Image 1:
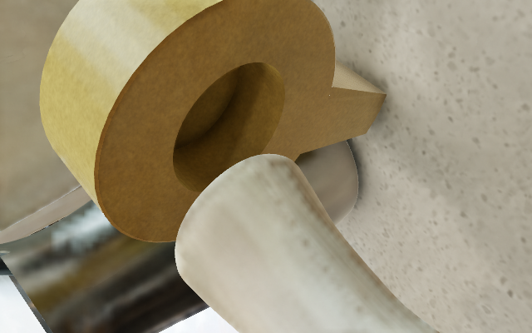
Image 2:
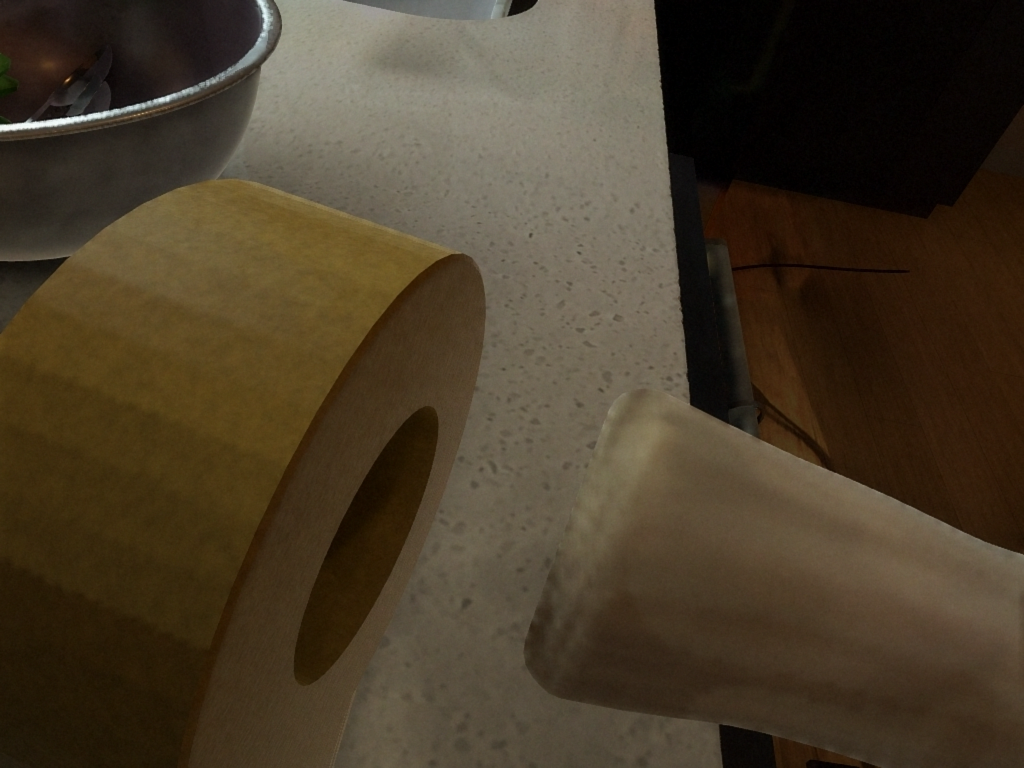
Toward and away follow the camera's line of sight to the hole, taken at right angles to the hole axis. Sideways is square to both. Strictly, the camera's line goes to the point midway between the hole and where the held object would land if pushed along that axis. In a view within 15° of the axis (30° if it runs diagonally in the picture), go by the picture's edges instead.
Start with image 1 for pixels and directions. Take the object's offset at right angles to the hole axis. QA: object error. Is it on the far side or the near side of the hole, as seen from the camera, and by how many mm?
Near side, 11.9 mm
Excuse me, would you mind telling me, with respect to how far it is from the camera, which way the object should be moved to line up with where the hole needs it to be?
Farther from the camera
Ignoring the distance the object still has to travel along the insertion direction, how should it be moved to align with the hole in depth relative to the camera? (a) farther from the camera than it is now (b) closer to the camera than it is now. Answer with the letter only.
a
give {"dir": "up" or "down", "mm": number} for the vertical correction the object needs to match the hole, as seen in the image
{"dir": "up", "mm": 18.2}
